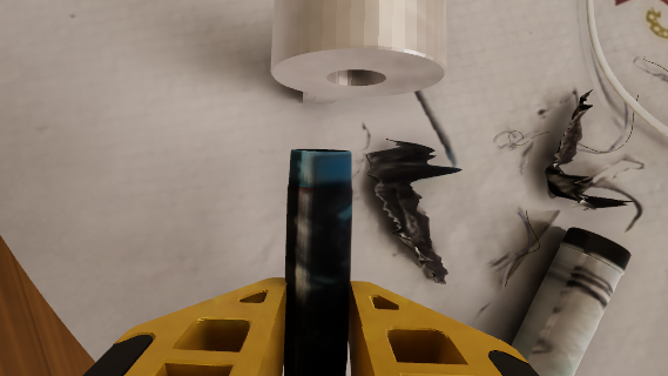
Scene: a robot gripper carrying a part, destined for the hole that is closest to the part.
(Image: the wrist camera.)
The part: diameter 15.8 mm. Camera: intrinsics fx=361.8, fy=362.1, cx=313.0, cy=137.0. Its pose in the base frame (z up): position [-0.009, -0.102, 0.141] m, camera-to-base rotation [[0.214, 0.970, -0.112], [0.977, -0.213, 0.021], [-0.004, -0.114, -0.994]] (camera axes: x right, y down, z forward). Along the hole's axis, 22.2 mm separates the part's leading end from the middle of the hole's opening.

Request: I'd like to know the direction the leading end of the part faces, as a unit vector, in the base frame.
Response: [-0.96, 0.24, 0.12]
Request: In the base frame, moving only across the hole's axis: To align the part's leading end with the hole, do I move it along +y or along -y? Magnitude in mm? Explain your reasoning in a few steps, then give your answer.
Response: Move right ≈ 8.5 mm, along [0.25, 0.97, 0.06]
Move to the far side ≈ 14.9 mm, along [0.02, 0.06, -1.00]
y: 8.5 × 0.97 + 14.9 × 0.06 = 9.1 mm
So: +y, 9.1 mm
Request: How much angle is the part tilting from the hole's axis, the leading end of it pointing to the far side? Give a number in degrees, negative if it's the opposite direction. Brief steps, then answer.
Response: If it were straight, the part would be seen about 85° from end-on
It's seen about 93° from end-on
Its back end leans 93 - 85 = 8° to the far side, so its leading end points to the near side
So: -8
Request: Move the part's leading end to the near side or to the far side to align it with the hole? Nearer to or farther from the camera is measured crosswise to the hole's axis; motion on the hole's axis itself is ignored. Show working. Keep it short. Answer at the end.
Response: Leading end at [321, 150], hole at [355, 78]
Gap along the axis ≈ 22.2 mm
Pushed straight in, it lands at [324, 61]
Its miss has a component of 16.7 px to the near side
Scale that way ≈ 1.12 px/mm
Offset = 16.7 / 1.12 = 14.9 mm
So: Far side
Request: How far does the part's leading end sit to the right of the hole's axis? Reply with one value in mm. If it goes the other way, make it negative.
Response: -8.5
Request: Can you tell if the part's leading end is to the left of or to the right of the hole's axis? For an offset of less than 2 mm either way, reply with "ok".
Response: Left
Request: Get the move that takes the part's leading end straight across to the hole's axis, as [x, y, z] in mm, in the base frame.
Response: [2.4, 9.1, -14.3]
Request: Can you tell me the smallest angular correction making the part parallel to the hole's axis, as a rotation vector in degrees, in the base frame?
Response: [-2, -7, 0]
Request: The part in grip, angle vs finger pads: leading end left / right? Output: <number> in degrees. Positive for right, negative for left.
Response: 0
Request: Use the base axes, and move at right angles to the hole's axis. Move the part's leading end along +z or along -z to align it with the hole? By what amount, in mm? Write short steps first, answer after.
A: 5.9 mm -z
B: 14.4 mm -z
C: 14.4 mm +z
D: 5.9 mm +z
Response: Move right ≈ 8.5 mm, along [0.25, 0.97, 0.06]
Move to the far side ≈ 14.9 mm, along [0.02, 0.06, -1.00]
z: 8.5 × 0.06 + 14.9 × -1.0 = -14.4 mm
So: B
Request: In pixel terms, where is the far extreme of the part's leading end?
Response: [322, 149]
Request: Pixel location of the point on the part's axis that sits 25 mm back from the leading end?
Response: [318, 253]
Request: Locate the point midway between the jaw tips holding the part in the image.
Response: [317, 294]
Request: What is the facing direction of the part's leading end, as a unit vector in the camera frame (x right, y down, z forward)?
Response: [0.03, -1.00, -0.01]
